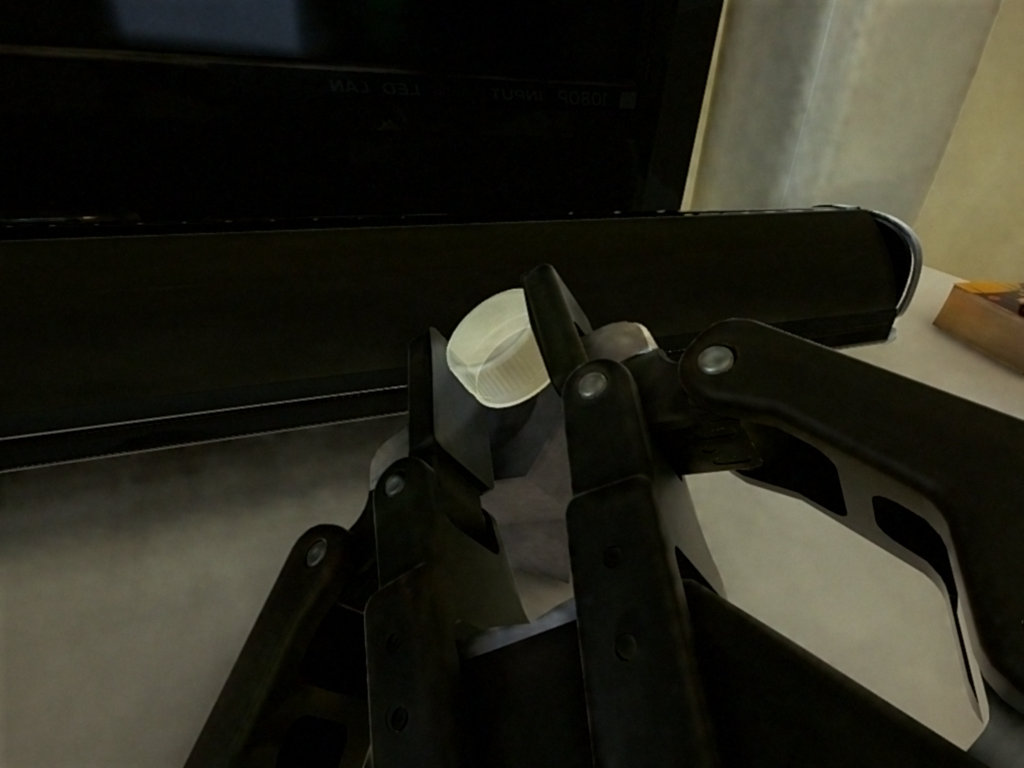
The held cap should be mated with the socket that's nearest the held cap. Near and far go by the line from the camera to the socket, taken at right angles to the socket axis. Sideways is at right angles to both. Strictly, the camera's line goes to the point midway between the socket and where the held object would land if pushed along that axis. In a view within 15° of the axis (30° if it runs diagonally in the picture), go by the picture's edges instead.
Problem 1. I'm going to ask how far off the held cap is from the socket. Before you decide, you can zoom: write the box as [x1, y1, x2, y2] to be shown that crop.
[410, 250, 720, 560]
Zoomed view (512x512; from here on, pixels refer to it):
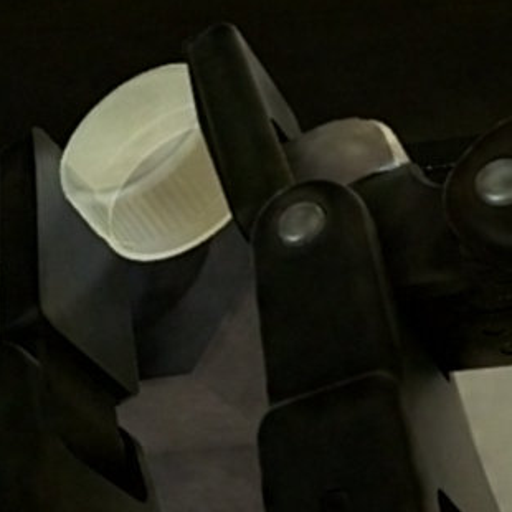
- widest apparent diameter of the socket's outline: 185 px
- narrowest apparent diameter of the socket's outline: 131 px
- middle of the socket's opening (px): [130, 250]

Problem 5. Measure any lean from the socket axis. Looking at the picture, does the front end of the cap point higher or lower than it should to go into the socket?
lower

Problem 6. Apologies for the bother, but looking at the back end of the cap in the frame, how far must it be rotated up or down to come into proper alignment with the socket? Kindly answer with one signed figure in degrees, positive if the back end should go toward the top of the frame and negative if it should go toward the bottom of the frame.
-4°
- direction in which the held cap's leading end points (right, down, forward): [0.52, 0.62, 0.59]
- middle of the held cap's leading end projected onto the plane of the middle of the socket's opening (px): [200, 207]

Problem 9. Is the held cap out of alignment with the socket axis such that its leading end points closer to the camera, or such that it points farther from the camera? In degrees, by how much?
9° closer

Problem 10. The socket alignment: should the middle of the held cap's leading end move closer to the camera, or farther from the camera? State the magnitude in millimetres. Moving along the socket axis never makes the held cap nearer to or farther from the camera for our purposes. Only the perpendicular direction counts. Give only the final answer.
4.4 mm farther
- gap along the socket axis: 5.9 mm
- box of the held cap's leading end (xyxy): [106, 119, 263, 260]

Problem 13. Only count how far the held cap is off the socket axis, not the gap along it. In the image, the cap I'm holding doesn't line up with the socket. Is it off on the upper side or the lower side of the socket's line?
upper
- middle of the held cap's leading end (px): [181, 187]
